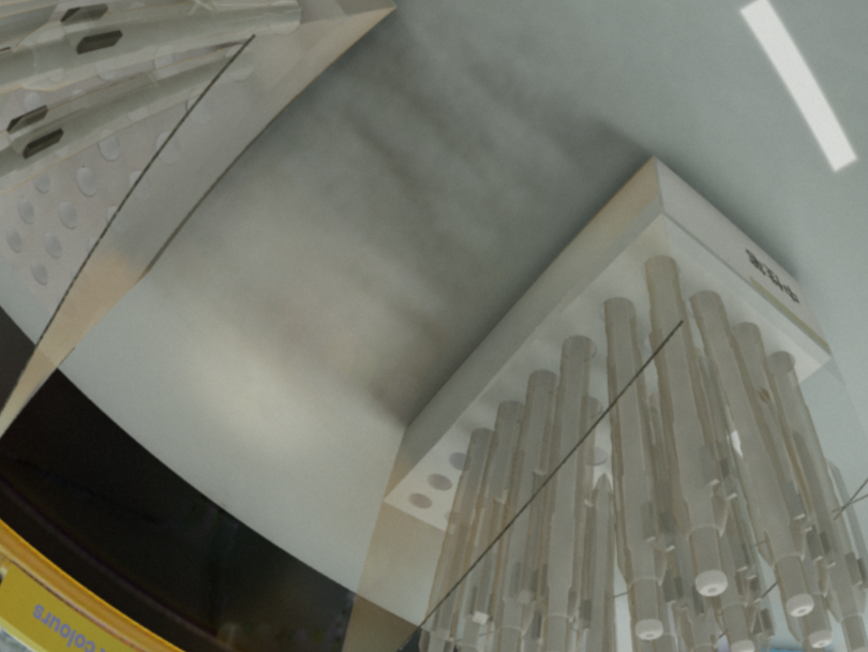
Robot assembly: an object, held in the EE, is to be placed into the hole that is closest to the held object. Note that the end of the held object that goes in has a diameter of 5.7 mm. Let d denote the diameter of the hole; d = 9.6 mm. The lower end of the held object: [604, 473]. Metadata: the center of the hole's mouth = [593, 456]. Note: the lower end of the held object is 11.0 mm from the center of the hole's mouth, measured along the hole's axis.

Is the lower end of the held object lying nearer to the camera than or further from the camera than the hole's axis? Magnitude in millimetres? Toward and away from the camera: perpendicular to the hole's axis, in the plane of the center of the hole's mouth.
Nearer, 4 mm

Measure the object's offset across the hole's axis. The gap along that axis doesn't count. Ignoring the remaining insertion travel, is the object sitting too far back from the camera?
No.

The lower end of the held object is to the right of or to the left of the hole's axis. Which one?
Right

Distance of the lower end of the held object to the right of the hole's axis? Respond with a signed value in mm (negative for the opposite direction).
4

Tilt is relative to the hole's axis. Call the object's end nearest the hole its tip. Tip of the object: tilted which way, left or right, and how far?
2° to the right

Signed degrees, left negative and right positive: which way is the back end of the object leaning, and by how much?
-2°

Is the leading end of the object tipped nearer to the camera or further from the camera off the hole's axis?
Further

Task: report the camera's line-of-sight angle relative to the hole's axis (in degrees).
50 deg

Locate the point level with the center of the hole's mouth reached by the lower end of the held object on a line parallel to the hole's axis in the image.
[604, 448]

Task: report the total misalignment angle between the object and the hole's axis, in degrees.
8 deg
